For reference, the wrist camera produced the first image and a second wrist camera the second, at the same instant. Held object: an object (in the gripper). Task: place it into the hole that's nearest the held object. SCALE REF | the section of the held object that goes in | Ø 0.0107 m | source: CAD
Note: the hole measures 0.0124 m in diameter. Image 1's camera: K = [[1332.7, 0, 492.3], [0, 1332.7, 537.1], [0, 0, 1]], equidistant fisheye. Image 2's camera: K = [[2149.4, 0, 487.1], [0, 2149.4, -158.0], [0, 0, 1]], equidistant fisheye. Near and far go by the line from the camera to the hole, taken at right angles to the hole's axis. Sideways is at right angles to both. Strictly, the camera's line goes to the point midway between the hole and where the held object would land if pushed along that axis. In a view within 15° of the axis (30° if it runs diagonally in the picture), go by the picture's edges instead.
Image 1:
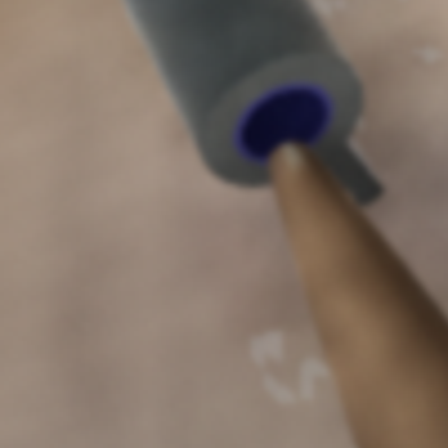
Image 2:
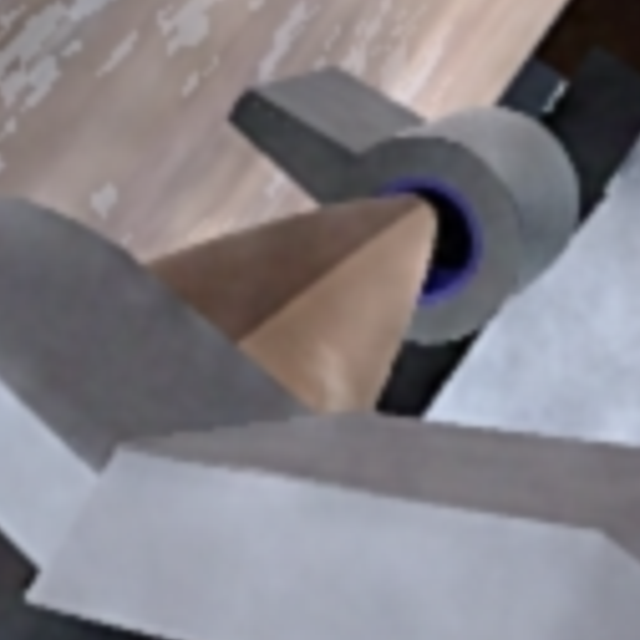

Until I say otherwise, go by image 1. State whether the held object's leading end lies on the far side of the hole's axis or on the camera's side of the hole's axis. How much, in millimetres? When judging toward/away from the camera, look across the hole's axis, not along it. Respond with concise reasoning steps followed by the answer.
Image 1: leading end at (286, 153), hole at (284, 124)
Image 2: leading end at (410, 220), hole at (418, 241)
Let g be the gap along the axis, d the offset away from image 1's camera, and s the offset to the right in image 1
s ≈ -1.7 mm
In image 1 it looks 3.7 mm out along the axis: 0.75 g + 0.66 d = 3.7
In image 2 it looks -2.4 mm across the axis (down is positive): -0.99 d + 0.16 s = -2.4
Solving: g = 3.0 mm, d = 2.1 mm
Answer: 2.1 mm to the far side

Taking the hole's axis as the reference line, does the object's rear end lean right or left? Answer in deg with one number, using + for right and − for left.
-1

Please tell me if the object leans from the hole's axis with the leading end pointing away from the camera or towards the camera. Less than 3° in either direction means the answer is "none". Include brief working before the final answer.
If it were straight, the object would be seen about 50° from end-on
It's seen about 46° from end-on
Its rear end leans 50 - 46 = 4° towards the camera, so its leading end points away from the camera
Answer: Away

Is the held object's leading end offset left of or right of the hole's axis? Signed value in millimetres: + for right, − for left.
-1.7
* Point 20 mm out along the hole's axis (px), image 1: (342, 225)
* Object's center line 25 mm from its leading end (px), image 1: (354, 281)
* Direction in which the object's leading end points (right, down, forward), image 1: [-0.43, -0.80, 0.42]
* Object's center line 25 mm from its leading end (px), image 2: (361, 264)
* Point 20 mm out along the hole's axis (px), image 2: (371, 270)
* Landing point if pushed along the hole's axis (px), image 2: (417, 216)
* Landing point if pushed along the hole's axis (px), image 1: (278, 139)
